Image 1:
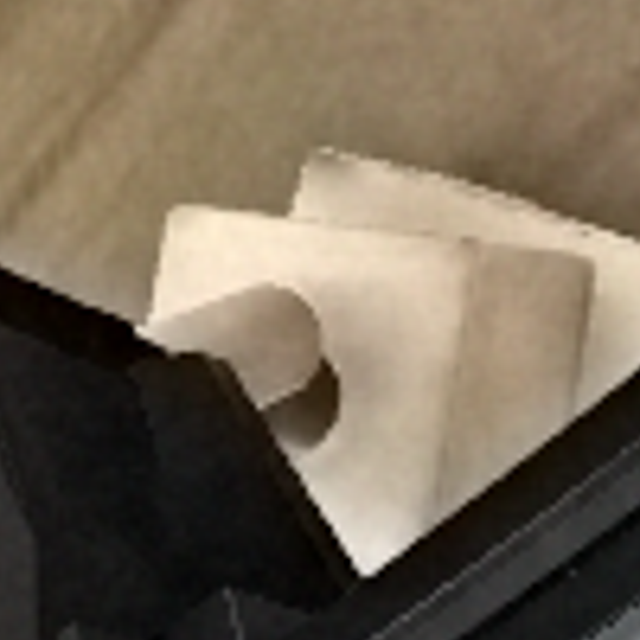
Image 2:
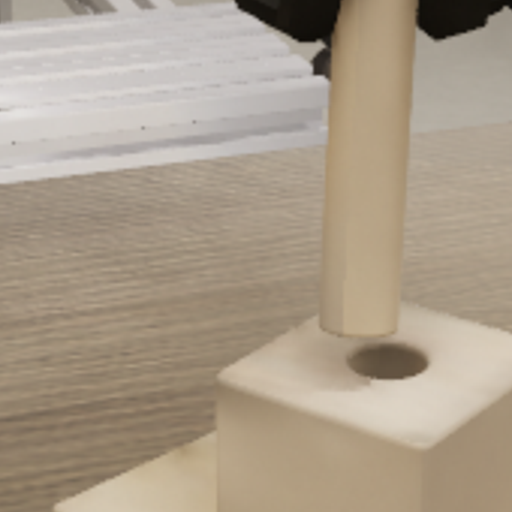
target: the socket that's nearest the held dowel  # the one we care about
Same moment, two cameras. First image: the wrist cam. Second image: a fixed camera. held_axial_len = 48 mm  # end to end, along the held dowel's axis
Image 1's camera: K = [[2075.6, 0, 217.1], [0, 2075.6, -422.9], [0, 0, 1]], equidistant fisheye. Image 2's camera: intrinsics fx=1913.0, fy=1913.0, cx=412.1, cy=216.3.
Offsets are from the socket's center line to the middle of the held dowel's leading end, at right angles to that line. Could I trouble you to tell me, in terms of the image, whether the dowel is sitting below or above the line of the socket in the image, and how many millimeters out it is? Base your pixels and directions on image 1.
Above, 5 mm
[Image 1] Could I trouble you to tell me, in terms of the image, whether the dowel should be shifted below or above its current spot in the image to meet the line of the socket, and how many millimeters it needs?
Below, 5 mm
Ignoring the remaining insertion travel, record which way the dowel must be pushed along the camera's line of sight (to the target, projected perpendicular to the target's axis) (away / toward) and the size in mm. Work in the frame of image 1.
Away, 2 mm
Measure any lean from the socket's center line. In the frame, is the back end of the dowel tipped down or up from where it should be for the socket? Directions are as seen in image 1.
down
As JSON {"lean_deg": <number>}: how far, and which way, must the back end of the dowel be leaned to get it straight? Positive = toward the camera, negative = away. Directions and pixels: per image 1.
{"lean_deg": -4}
